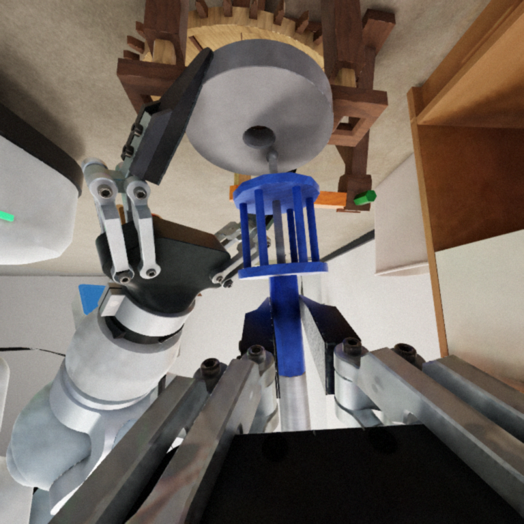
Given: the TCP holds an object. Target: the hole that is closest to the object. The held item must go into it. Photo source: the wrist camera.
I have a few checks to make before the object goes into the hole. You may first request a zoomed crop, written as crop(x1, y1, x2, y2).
crop(230, 110, 330, 210)
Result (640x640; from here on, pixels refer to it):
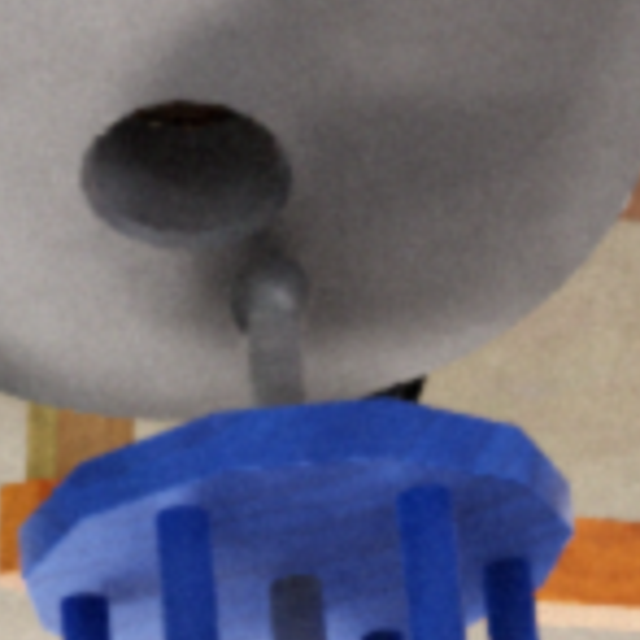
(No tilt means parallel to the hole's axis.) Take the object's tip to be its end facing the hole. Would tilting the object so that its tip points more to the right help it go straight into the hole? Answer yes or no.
yes
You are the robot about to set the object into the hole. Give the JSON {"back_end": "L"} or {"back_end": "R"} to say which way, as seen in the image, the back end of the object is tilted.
{"back_end": "R"}
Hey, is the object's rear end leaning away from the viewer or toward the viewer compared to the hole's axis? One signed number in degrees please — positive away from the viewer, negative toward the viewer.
3
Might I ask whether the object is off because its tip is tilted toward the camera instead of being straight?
Yes
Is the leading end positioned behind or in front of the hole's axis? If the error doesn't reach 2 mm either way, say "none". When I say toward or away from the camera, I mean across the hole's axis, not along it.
behind
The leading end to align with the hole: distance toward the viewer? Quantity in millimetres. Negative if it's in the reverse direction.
9.7
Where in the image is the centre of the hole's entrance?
(186, 180)
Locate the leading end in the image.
(266, 258)
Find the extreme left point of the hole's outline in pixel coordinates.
(87, 181)
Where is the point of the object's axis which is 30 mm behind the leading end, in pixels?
(292, 563)
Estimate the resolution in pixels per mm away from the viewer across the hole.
8.0
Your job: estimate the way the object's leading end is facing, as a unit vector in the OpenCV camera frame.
[-0.08, -0.99, 0.11]
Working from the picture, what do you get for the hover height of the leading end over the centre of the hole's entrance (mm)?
0.7 mm
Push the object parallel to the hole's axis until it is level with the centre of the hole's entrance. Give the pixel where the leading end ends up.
(266, 251)
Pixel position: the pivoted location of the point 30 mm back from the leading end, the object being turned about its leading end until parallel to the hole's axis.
(268, 556)
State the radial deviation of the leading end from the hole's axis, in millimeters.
12.1 mm
